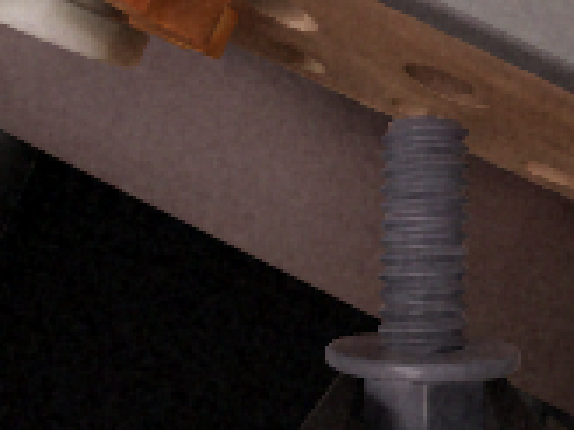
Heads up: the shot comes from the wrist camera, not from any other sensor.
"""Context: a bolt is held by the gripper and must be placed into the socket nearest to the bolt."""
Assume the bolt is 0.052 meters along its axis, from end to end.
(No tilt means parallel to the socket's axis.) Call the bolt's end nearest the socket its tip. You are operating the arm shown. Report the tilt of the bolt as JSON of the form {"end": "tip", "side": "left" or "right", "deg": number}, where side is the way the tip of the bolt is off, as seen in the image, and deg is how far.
{"end": "tip", "side": "left", "deg": 23}

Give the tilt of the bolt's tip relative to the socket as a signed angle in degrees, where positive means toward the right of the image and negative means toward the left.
-23°

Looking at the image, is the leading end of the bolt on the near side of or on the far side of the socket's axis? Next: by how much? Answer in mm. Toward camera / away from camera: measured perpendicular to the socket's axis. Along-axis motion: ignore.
Can't tell exactly from this view: somewhere between 8.0 mm to the near side and 3.0 mm to the far side. I'd look again from closer, or from another side.
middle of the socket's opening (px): [446, 86]
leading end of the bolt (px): [428, 123]
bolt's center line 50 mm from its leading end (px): [425, 414]
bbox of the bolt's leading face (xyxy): [388, 115, 468, 131]
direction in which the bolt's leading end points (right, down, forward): [0.02, -0.99, 0.13]
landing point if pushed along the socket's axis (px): [447, 81]
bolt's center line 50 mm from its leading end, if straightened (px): [310, 387]
